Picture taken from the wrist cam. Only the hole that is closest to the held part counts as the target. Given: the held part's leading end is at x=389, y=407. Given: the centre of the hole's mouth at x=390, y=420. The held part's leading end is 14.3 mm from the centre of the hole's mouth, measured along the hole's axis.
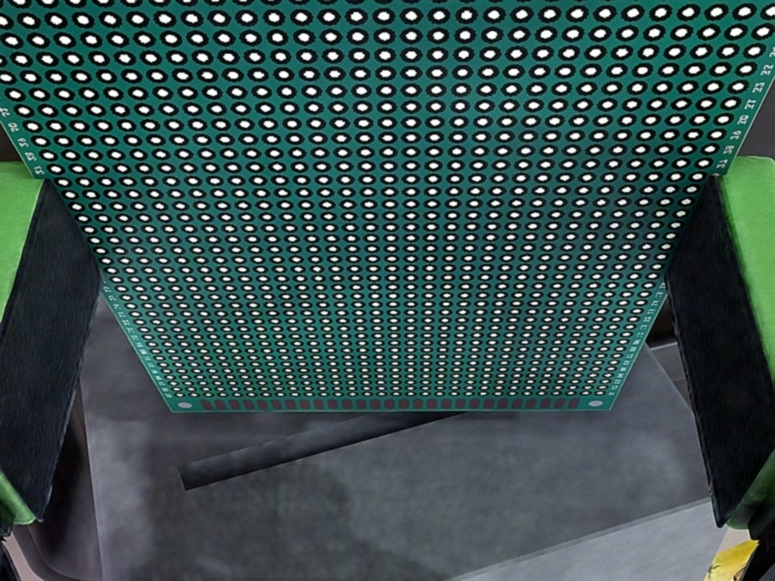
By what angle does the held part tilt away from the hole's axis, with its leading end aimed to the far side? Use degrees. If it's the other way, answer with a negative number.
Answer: 14

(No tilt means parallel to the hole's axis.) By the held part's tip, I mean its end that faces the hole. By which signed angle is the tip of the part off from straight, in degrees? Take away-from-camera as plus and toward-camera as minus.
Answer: +14°

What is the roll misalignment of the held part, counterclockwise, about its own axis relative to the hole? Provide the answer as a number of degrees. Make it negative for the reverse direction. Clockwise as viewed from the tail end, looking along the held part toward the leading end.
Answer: -18

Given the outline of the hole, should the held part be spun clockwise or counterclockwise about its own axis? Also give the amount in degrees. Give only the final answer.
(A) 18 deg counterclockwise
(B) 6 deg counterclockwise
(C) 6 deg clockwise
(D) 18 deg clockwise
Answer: A

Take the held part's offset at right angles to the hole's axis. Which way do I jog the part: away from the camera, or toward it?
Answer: away

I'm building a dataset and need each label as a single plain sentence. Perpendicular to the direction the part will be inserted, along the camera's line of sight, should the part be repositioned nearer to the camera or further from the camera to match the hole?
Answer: It should be repositioned further from the camera.
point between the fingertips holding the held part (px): x=384, y=163
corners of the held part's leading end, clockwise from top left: x=173, y=404, x=608, y=402, x=609, y=410, x=172, y=412
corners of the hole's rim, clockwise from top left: x=177, y=466, x=576, y=357, x=589, y=378, x=181, y=491
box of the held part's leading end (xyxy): [172, 402, 609, 412]
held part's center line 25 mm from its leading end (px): x=386, y=347
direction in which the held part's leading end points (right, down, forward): [0.02, 0.49, 0.87]
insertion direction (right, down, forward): [0.02, 0.69, 0.72]
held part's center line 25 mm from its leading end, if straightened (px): x=386, y=315
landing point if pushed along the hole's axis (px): x=391, y=451
